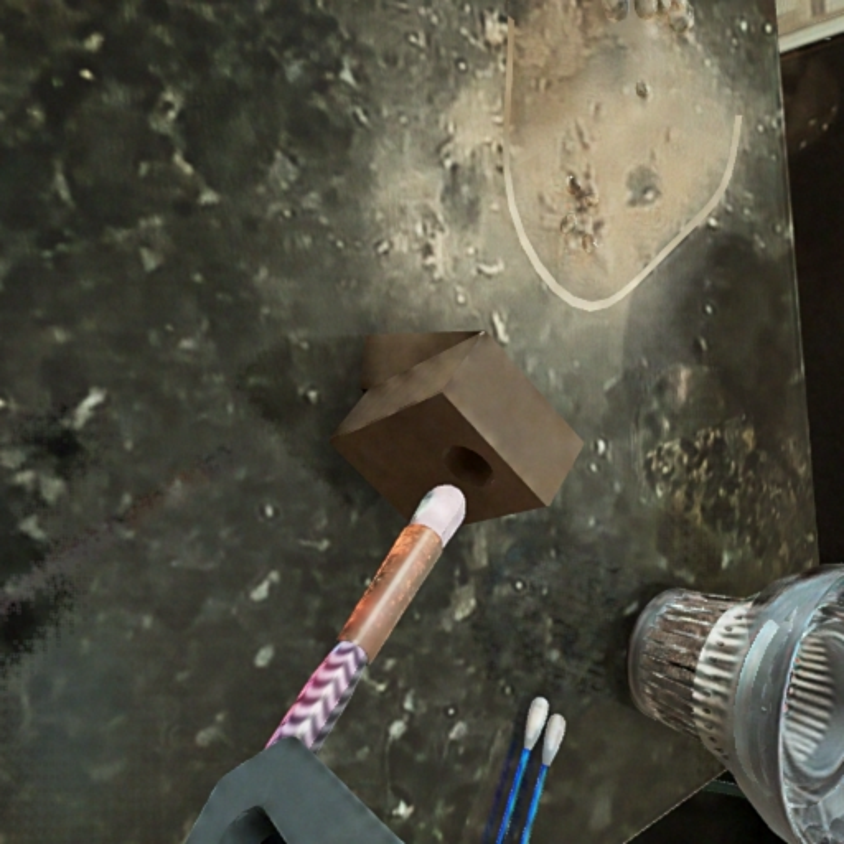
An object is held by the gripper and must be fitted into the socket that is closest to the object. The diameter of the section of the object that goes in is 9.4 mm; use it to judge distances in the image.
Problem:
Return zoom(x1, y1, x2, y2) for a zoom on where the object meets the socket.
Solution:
zoom(310, 400, 590, 680)
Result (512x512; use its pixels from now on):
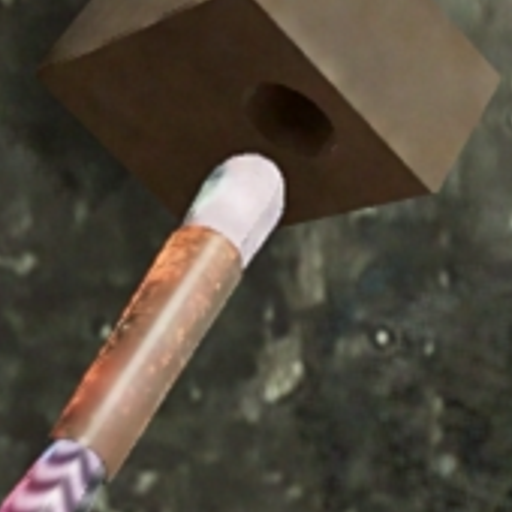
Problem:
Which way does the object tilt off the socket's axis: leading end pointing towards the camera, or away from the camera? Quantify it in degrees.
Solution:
away, 10.7°
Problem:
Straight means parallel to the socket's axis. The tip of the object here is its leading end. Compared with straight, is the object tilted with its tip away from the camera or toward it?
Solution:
It's tilted with its tip away from the camera.
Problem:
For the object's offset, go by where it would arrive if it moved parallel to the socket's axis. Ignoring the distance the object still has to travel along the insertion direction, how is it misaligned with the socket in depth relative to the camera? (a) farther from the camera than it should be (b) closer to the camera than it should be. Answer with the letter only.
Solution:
b
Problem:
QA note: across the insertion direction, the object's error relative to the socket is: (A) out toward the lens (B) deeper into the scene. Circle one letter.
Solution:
A
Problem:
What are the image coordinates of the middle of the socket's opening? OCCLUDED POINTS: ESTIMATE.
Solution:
x=288, y=120
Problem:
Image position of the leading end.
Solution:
x=263, y=166
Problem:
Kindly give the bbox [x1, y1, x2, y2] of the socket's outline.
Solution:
[242, 82, 336, 157]
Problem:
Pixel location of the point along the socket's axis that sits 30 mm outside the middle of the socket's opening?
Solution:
x=169, y=301
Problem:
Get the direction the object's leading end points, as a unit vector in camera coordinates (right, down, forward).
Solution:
[0.42, -0.58, 0.70]
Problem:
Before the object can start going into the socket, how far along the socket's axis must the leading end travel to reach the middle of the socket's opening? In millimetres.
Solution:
10.3 mm
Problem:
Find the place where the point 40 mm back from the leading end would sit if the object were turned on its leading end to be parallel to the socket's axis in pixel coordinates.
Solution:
x=86, y=435
